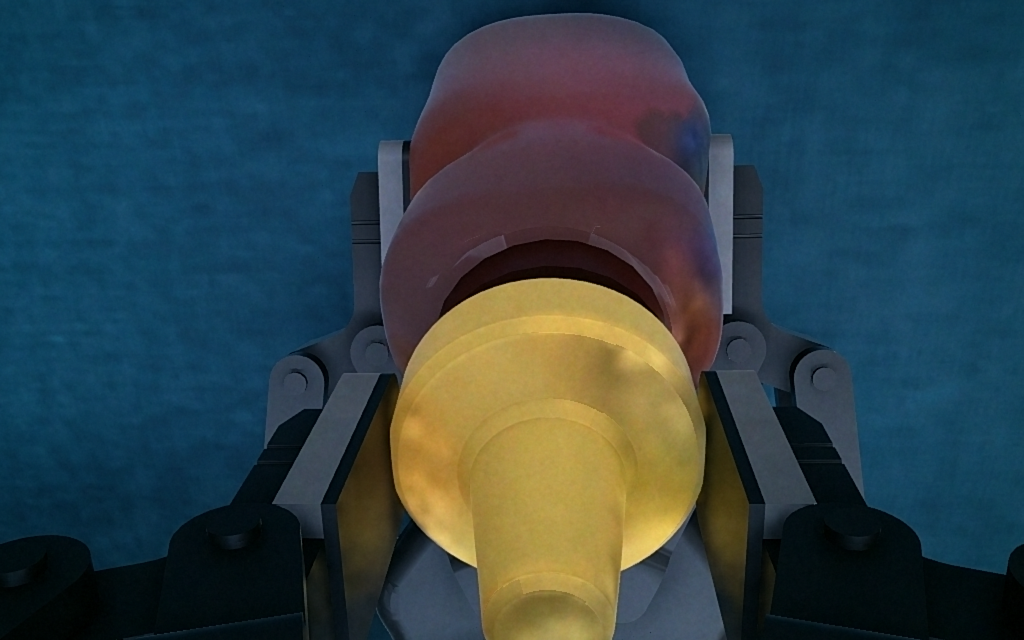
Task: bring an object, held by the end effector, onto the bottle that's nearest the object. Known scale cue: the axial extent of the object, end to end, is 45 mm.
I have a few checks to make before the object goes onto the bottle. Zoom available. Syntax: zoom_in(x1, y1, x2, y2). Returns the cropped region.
zoom_in(190, 90, 740, 640)
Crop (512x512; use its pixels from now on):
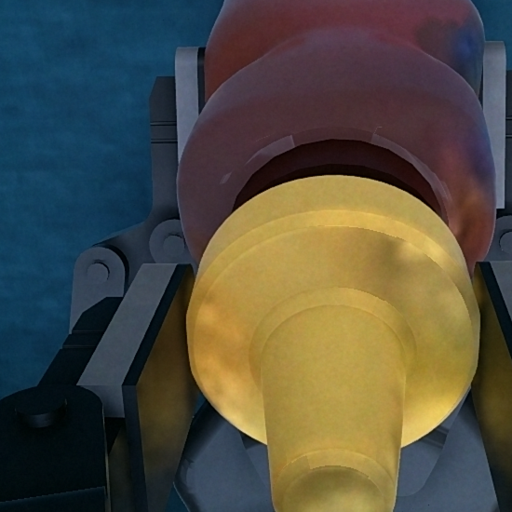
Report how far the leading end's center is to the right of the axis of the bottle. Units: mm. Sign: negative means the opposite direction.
-0.3
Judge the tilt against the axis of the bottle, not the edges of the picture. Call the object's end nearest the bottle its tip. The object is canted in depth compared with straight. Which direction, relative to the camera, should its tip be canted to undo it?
Toward the camera
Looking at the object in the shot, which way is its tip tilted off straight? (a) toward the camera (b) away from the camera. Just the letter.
b
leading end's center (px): [333, 298]
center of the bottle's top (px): [335, 265]
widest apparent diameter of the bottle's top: 227 px
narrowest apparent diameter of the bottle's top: 187 px
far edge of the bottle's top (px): [333, 355]
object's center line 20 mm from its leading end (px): [332, 378]
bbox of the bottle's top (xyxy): [224, 164, 450, 354]
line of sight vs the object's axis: 32 deg
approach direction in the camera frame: [0.04, -0.50, 0.86]
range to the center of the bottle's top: 15.3 cm
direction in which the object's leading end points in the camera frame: [0.03, -0.46, 0.89]
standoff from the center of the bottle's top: 9.6 mm
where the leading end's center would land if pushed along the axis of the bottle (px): [333, 263]
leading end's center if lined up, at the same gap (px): [335, 299]
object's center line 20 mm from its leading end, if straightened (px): [331, 384]
